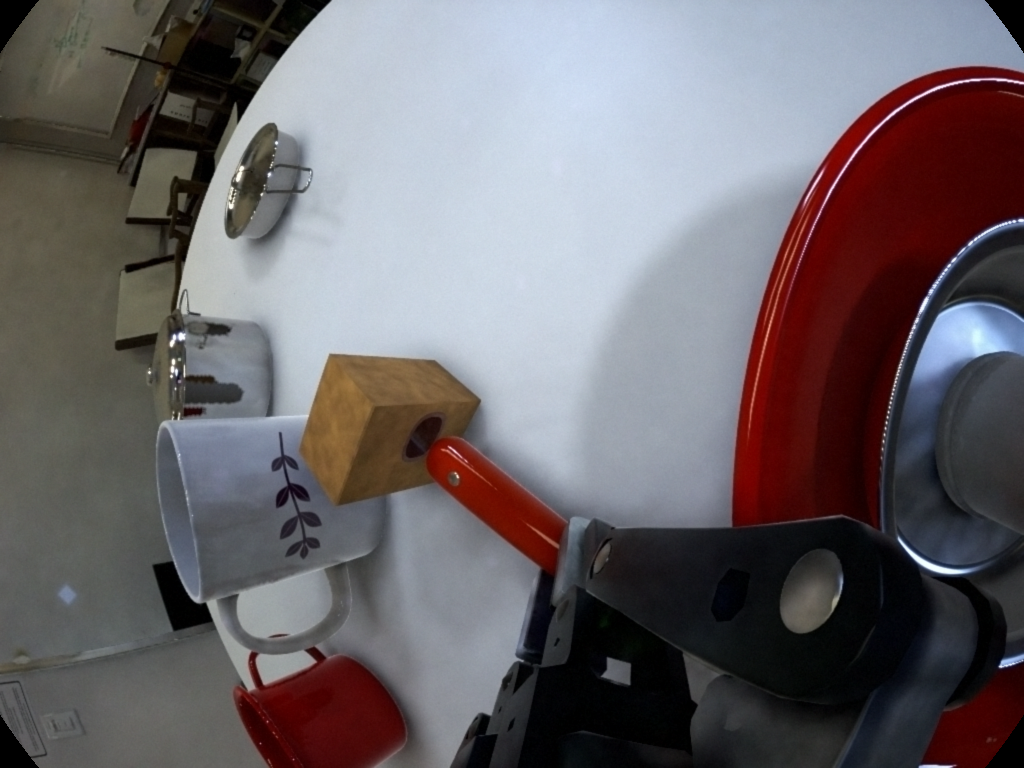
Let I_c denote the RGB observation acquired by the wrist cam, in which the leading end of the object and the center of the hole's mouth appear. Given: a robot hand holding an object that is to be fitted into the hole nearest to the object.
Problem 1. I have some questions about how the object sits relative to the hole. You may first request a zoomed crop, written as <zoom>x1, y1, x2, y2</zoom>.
<zoom>390, 410, 590, 610</zoom>
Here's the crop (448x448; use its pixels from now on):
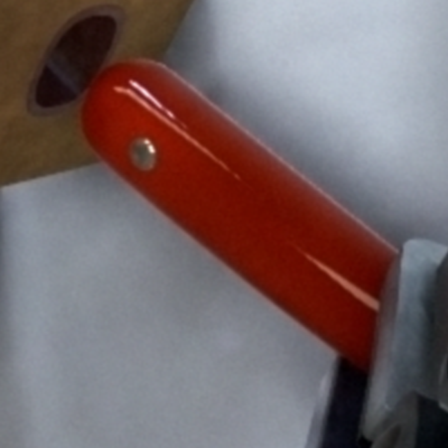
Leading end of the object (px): [99, 85]
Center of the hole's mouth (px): [75, 62]
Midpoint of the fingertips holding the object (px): [433, 328]
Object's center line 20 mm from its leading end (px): [187, 158]
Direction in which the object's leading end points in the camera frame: [-0.74, -0.47, 0.49]
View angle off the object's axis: 57 deg
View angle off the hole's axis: 59 deg
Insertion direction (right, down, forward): [-0.70, -0.55, 0.45]
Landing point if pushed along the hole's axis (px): [76, 61]
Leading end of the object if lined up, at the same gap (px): [99, 86]
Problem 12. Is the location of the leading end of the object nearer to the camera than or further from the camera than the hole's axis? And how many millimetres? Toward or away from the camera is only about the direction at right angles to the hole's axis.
0 mm
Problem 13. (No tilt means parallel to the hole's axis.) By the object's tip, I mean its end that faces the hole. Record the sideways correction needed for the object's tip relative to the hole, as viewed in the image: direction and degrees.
Right, 4°
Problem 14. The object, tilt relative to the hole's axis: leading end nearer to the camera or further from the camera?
Further
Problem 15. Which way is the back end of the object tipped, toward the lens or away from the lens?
Toward the lens
